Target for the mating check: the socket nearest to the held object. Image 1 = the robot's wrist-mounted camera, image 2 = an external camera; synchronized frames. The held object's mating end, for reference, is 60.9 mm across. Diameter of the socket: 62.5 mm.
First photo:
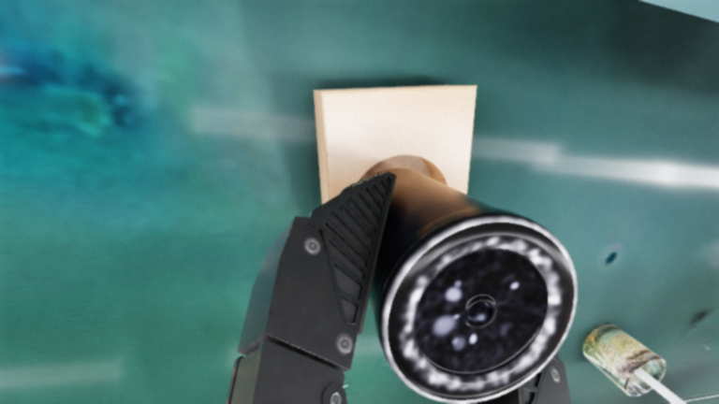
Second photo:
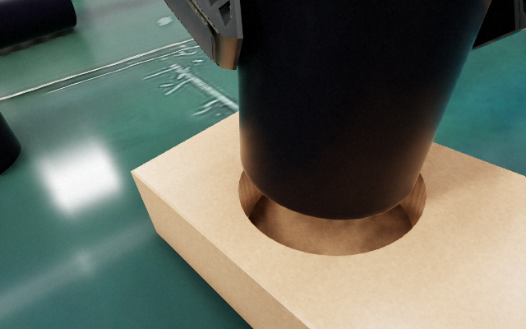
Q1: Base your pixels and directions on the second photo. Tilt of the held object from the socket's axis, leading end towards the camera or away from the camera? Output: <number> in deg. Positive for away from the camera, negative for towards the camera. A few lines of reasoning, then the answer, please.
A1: Leading end at [326, 154]
30 mm back along its center line: [340, 76]
If it were straight, that would be at [328, 76]
The difference has a component of 0.3 px towards the camera
At about 1.5 px/mm, that's 0.3 / 1.5 = 0.2 mm
Its rear end leans asin(0.2 / 30) = 0° that way
Answer: 0
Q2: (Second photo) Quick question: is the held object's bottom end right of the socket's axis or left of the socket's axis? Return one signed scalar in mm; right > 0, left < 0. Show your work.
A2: Leading end at [326, 154], socket at [328, 180]
Gap along the axis ≈ 5.1 mm
Pushed straight in, it lands at [326, 166]
Its miss has a component of 2.5 px left
Scale that way ≈ 2.87 px/mm
Offset = 2.5 / 2.87 = 0.9 mm
Answer: -0.9
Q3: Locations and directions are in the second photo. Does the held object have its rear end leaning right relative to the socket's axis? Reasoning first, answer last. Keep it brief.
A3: Leading end at [326, 154]
30 mm back along its center line: [340, 76]
If it were straight, that would be at [328, 76]
The difference has a component of 12.3 px right
At about 3.4 px/mm, that's 12.3 / 3.4 = 3.6 mm
Its rear end leans asin(3.6 / 30) = 7° that way, so its leading end points left
Answer: Yes
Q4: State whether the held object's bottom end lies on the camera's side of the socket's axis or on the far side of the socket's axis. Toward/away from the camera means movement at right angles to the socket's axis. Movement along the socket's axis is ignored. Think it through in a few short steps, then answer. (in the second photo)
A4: The second photo: leading end at [326, 154], socket at [328, 180]
The first photo: leading end at [394, 219], socket at [400, 206]
Let g be the gap along the axis, d the offset away from the second photo's camera, and s the offset to the right in the second photo
s ≈ -0.9 mm
In the second photo it looks 9.0 mm out along the axis: 0.74 g + 0.67 d = 9.0
In the first photo it looks 7.8 mm across the axis (down is positive): 1.0 d - 0.09 s = 7.8
Solving: g = 5.2 mm, d = 7.7 mm
Answer: Far side
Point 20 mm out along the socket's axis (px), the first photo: [414, 219]
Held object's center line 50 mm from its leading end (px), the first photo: [425, 253]
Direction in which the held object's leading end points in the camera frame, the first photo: [-0.17, -0.24, 0.95]
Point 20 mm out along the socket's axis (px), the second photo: [329, 132]
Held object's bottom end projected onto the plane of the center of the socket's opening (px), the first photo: [391, 216]
